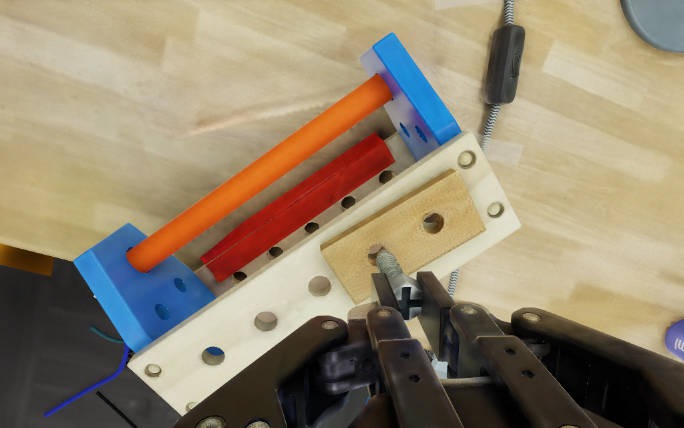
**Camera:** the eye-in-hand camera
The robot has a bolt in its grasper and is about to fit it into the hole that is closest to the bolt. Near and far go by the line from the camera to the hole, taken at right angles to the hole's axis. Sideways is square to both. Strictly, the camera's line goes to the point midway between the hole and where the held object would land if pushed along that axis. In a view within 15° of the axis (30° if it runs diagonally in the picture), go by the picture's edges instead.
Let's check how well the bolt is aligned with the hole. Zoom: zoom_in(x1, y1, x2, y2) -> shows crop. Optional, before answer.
zoom_in(340, 220, 440, 320)
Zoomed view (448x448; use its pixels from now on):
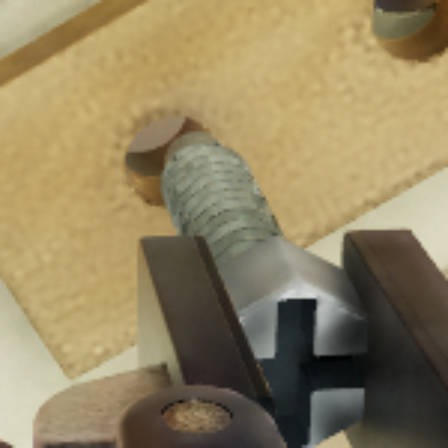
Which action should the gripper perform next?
Shift the bolt 2.7 mm left and 1.9 mm away from the camera. Then push it straight in.
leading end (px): (193, 156)
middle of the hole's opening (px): (172, 162)
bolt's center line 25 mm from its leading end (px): (235, 248)
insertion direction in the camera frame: [-0.11, -0.28, 0.95]
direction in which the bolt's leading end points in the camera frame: [-0.08, -0.30, 0.95]
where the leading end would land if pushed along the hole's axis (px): (184, 140)
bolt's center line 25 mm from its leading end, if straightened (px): (241, 244)
